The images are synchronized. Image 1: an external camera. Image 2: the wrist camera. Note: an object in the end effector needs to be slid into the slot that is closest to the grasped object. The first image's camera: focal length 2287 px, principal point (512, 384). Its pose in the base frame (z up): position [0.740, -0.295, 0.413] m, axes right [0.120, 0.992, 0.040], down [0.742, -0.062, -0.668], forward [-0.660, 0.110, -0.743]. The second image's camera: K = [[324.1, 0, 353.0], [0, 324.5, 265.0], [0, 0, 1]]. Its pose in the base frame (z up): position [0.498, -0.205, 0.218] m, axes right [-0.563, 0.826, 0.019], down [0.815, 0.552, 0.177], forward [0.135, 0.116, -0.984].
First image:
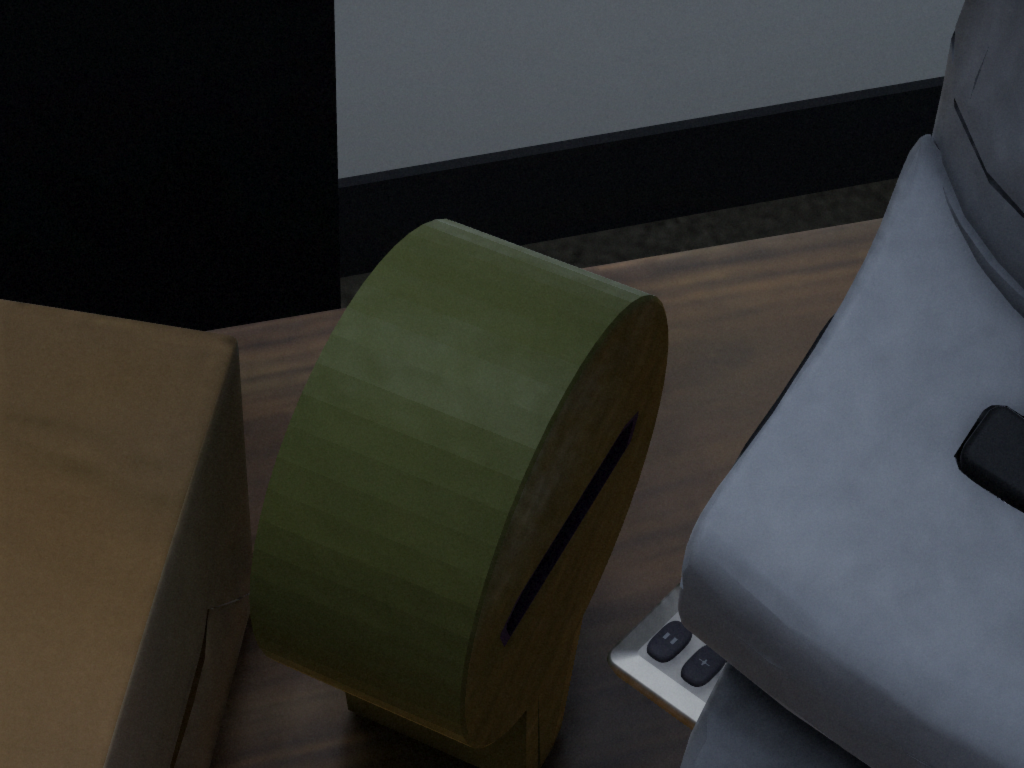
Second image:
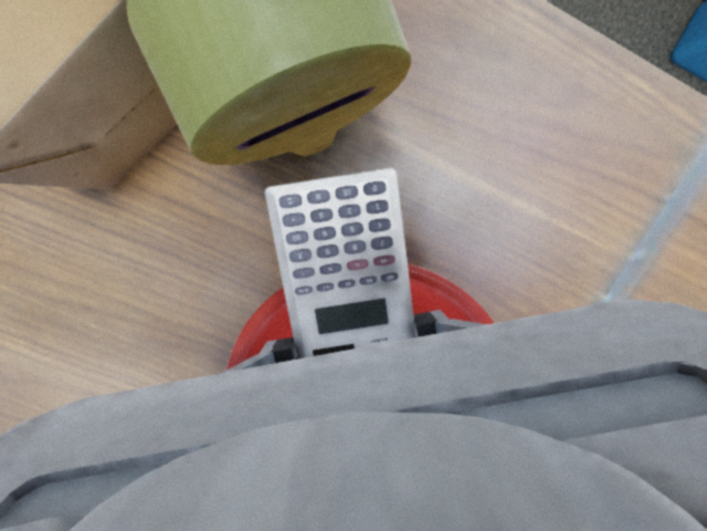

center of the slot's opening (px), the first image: (572, 523)
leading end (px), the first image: (694, 572)
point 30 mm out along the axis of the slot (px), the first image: (720, 583)
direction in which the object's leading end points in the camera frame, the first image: [-0.76, -0.51, 0.40]
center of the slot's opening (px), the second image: (305, 118)
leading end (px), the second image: (329, 177)
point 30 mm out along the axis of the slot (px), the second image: (334, 189)
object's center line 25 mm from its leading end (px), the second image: (339, 236)
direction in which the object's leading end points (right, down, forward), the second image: [-0.15, -0.97, -0.19]
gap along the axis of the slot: 0.025 m
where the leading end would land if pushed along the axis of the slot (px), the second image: (305, 118)
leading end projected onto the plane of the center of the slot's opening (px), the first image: (572, 523)
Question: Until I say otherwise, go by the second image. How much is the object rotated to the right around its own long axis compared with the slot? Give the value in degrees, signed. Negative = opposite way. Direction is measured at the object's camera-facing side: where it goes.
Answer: -0.4
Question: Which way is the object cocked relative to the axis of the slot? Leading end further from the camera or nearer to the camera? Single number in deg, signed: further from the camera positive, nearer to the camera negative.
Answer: -1.0
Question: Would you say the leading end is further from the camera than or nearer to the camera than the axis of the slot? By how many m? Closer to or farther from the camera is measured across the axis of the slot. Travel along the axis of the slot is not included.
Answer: 0.000 m
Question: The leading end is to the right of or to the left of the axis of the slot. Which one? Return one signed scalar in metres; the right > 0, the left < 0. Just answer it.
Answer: 0.000
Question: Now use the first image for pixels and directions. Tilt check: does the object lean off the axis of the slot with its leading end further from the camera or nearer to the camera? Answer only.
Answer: further
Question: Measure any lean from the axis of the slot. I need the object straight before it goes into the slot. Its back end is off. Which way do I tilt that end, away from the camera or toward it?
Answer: Away from the camera.
